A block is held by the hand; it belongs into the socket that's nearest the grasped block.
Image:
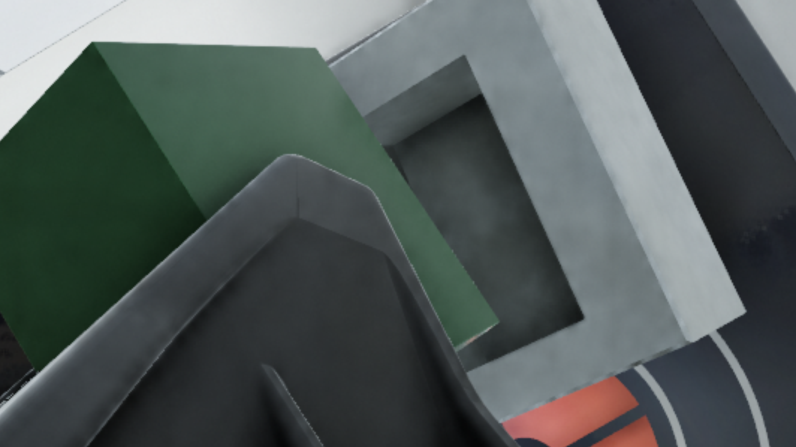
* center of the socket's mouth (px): [444, 226]
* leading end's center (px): [330, 242]
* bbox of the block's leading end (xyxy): [180, 46, 500, 430]
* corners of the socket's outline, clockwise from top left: [318, 144], [464, 53], [585, 318], [424, 391]
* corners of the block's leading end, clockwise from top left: [180, 173], [315, 46], [500, 321], [344, 430]
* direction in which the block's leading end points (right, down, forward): [0.42, -0.14, 0.90]
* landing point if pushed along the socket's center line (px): [441, 229]

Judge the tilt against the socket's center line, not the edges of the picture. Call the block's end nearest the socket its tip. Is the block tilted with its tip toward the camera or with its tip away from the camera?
It's tilted 2° with its tip away from the camera.

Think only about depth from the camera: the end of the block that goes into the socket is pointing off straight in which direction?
Away from the camera

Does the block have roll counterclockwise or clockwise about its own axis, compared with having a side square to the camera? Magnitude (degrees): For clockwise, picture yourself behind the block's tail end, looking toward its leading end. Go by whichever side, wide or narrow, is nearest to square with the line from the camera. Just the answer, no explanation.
20° counterclockwise

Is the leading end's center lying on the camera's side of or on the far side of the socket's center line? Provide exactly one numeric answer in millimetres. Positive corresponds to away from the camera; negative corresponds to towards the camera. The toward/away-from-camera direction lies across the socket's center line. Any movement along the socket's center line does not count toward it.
0.5

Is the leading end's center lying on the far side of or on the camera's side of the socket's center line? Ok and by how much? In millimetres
0.5 mm to the far side

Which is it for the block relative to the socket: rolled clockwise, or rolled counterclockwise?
counterclockwise

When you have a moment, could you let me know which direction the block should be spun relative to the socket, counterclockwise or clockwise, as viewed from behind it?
Clockwise
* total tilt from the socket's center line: 5°
